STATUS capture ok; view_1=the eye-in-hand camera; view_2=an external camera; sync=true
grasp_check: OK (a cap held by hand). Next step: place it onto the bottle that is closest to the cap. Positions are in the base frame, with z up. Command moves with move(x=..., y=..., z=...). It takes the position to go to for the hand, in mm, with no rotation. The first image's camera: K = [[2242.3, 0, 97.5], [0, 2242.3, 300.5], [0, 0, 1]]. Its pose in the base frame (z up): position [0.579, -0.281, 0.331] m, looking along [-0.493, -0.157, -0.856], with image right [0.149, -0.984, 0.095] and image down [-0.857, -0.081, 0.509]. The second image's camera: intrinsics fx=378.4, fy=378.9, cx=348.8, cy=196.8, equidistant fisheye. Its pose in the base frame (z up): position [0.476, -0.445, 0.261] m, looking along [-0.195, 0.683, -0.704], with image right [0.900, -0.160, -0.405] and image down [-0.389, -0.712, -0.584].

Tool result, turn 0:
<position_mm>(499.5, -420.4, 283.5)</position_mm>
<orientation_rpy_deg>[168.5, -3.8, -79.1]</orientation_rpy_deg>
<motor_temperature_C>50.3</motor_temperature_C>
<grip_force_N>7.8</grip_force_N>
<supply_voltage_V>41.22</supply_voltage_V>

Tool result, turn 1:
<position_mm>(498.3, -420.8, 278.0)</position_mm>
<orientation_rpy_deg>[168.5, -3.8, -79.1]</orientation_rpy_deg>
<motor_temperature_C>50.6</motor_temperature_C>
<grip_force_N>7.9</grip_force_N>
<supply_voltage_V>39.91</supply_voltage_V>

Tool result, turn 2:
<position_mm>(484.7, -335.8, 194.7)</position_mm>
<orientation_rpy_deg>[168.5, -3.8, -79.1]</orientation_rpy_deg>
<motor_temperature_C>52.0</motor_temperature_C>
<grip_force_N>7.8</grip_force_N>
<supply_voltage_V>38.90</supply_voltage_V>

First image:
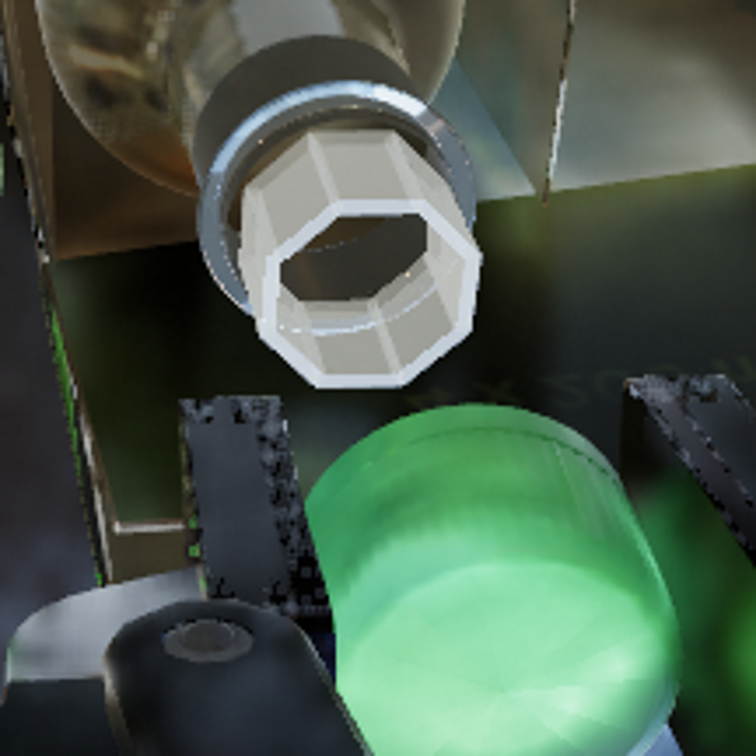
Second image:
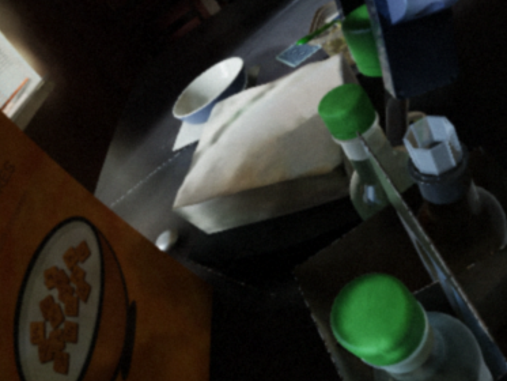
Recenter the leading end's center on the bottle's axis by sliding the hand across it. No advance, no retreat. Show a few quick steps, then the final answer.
Now at (484.7, -335.8, 194.7)
Move by (0.5, -0.4, 0.0)
x: 484.7 + 0.5 = 485.2
y: -335.8 - 0.4 = -336.2
z: 194.7 + 0.0 = 194.7
So: move(x=485.2, y=-336.2, z=194.7)
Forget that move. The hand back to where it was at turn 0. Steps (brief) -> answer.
Now at (484.7, -335.8, 194.7)
Move by (14.8, -84.6, 88.8)
x: 484.7 + 14.8 = 499.5
y: -335.8 - 84.6 = -420.4
z: 194.7 + 88.8 = 283.5
So: move(x=499.5, y=-420.4, z=283.5)
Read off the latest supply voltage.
38.90 V
